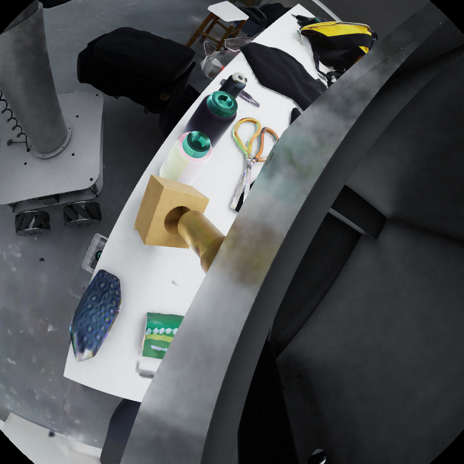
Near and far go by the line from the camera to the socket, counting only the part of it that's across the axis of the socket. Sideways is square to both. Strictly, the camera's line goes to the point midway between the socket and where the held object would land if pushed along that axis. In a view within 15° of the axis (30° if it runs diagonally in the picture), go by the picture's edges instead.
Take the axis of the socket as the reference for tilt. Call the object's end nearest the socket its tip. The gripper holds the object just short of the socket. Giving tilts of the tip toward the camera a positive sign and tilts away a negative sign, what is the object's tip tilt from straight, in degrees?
-11°
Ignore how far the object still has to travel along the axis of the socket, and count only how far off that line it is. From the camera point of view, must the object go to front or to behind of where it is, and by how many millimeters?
To front, 8 mm
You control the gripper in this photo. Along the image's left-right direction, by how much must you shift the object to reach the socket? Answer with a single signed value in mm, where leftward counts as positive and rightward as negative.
+8 mm
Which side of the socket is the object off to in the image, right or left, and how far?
Right, 8 mm
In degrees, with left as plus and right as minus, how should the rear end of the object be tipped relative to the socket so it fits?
-2°
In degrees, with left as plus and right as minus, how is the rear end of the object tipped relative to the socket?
+2°
